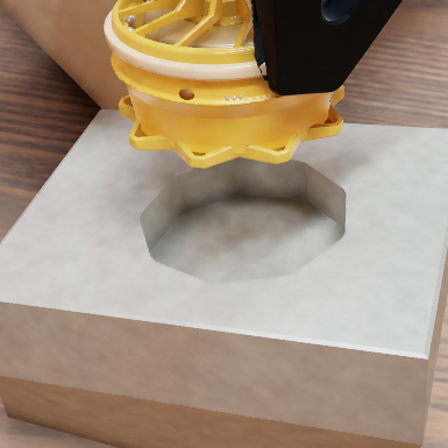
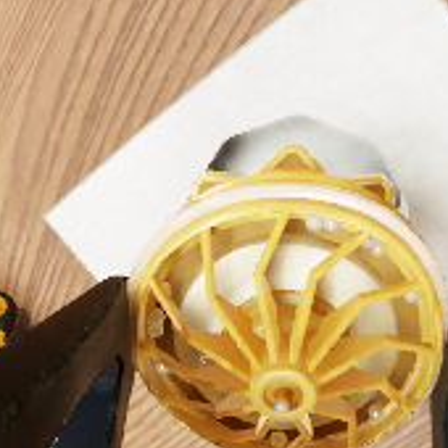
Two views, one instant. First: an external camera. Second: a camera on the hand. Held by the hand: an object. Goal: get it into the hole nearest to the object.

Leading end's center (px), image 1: x=232, y=112
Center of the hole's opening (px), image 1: x=243, y=214
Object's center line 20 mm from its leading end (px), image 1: x=228, y=26
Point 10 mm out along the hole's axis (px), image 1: x=239, y=180
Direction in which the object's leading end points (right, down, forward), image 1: [0.06, 0.77, 0.63]
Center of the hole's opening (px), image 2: x=296, y=226
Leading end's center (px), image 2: x=290, y=275
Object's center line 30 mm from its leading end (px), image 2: x=281, y=369
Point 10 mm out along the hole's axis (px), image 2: x=295, y=241
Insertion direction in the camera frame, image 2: [-0.01, -0.21, 0.98]
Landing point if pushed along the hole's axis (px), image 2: x=295, y=226
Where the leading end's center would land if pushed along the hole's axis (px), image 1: x=244, y=214

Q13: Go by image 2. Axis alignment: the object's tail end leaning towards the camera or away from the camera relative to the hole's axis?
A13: Away

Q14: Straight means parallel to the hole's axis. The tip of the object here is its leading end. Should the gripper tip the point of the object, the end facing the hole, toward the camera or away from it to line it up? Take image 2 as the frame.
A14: Away from it

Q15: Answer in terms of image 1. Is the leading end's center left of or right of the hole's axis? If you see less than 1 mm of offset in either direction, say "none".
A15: none

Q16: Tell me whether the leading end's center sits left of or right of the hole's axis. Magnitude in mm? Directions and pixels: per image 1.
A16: Right, 0.3 mm
